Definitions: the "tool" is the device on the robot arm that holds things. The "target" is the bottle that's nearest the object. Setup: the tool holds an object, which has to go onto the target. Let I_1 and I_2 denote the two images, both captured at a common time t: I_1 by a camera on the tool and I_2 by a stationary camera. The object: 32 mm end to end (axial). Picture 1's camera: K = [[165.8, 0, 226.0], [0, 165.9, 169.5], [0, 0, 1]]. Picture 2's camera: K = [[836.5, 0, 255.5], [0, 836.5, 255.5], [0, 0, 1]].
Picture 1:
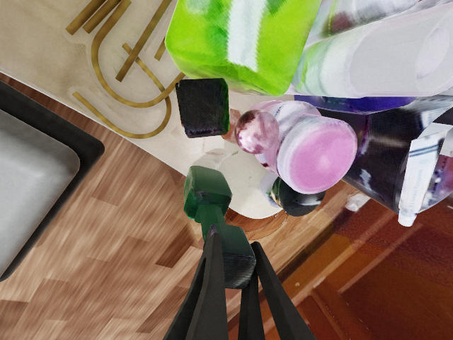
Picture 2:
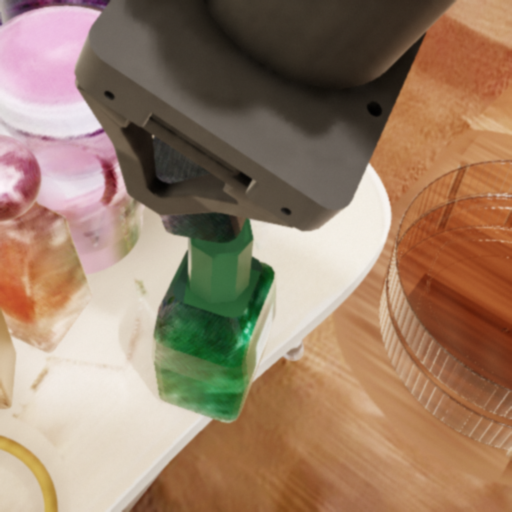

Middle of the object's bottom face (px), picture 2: (210,204)
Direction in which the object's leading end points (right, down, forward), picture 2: [0.16, 0.55, 0.82]
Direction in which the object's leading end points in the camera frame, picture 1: [-0.20, -0.22, 0.96]
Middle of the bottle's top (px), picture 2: (220,231)
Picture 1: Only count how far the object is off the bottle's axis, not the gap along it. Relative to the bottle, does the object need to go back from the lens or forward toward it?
Back from the lens, 3.0 mm.
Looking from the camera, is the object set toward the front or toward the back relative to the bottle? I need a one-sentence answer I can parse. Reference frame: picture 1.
It is set toward the front.
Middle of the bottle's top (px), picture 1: (216,235)
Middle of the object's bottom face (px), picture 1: (223,240)
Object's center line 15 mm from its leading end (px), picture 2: (201,177)
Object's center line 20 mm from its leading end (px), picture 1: (228,257)
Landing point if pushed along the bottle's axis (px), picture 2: (209,220)
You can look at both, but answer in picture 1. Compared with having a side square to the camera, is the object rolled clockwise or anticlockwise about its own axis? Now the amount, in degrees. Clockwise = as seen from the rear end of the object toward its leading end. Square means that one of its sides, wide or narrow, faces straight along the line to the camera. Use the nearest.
31 degrees clockwise
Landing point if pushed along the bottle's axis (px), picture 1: (221,231)
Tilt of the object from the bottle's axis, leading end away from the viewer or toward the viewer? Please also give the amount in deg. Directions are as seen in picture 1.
13 degrees away
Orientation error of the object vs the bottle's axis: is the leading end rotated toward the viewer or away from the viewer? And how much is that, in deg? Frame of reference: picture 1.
13 degrees away
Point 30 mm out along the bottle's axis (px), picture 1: (223,268)
